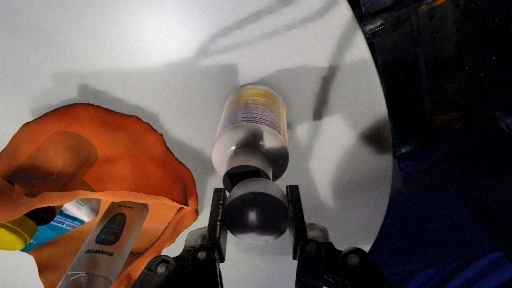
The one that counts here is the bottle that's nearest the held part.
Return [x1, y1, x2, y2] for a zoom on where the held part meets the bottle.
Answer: [200, 140, 320, 260]
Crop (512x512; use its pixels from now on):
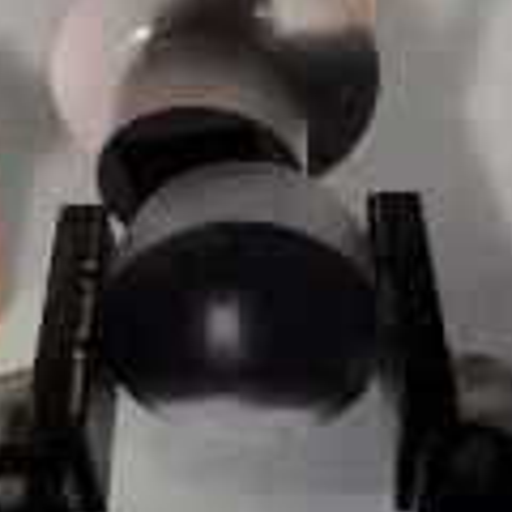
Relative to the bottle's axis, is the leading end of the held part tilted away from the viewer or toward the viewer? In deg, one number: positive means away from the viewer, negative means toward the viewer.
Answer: 11
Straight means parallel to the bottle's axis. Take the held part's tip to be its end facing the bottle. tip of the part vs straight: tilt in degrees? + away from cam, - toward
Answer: +11°
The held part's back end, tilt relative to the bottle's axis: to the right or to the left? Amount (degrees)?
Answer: 0°
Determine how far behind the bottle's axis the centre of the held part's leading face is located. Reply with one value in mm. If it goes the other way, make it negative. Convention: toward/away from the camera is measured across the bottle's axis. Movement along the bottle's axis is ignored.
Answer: 8
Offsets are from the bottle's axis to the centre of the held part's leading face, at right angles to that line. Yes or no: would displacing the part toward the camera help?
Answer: Yes
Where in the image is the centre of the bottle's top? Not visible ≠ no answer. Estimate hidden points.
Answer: [200, 184]
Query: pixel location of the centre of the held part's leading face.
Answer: [246, 262]
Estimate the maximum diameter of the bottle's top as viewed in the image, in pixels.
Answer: 209
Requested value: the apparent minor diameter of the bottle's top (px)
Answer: 146
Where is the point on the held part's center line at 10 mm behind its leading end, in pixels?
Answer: [244, 307]
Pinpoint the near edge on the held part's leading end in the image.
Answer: [256, 161]
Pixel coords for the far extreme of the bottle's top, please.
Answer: [195, 255]
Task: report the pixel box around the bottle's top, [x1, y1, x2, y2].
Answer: [96, 107, 304, 254]
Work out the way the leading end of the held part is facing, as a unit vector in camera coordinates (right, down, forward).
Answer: [0.03, -0.43, 0.90]
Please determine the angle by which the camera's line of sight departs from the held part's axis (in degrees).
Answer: 38
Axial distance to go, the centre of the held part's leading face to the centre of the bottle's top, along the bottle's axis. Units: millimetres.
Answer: 8 mm
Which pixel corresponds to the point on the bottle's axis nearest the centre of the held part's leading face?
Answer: [195, 223]
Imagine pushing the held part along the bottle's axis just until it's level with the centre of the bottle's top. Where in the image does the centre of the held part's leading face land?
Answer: [248, 223]
